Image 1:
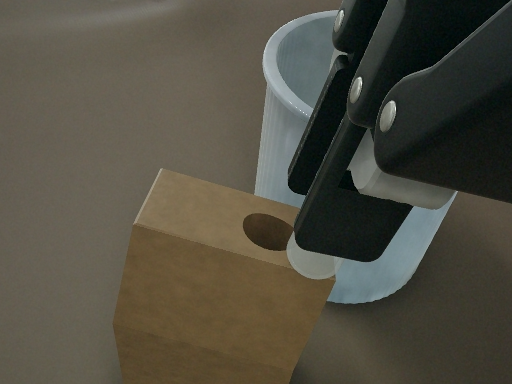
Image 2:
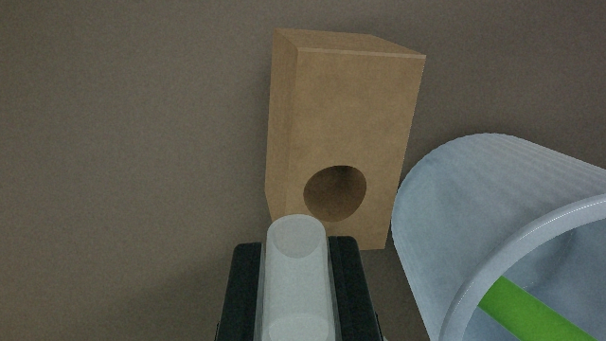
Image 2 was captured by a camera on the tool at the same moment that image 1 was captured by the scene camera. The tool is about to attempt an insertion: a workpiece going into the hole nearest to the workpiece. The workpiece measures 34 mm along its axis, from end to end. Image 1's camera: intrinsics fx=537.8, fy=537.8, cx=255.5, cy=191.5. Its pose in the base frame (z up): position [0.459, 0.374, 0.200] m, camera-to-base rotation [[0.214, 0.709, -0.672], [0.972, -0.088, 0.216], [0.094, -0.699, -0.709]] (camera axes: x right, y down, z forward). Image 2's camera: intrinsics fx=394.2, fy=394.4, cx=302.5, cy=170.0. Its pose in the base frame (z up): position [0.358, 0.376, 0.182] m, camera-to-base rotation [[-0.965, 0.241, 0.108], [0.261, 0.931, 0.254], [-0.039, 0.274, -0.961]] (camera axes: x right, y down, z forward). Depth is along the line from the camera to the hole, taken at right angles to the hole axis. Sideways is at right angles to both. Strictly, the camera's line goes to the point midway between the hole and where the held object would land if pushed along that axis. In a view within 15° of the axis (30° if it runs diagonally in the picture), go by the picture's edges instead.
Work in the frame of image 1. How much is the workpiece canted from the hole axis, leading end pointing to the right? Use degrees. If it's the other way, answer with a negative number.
-3
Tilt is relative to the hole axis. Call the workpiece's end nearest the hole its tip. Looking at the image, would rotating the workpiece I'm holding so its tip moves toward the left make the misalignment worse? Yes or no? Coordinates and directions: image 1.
Yes
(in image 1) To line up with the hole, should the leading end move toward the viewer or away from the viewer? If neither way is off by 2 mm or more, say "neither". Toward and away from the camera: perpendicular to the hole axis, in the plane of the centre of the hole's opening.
away
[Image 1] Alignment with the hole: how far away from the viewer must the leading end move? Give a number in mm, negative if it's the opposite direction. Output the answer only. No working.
7.7
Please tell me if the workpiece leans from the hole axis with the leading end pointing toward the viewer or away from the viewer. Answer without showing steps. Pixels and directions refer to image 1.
away
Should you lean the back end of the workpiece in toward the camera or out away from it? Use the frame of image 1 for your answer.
away
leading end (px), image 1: (312, 257)
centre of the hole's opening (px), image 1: (270, 231)
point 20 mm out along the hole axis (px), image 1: (291, 174)
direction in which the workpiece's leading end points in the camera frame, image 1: [-0.27, 0.72, 0.64]
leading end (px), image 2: (296, 237)
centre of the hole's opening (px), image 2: (335, 193)
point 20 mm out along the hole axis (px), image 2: (360, 237)
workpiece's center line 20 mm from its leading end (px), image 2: (298, 290)
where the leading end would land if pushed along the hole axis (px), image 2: (294, 232)
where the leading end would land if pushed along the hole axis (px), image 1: (309, 264)
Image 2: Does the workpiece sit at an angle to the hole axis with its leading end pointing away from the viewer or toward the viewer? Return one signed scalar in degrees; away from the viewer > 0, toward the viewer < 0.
4
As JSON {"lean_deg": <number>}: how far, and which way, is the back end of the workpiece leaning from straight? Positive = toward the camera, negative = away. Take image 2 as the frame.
{"lean_deg": 4}
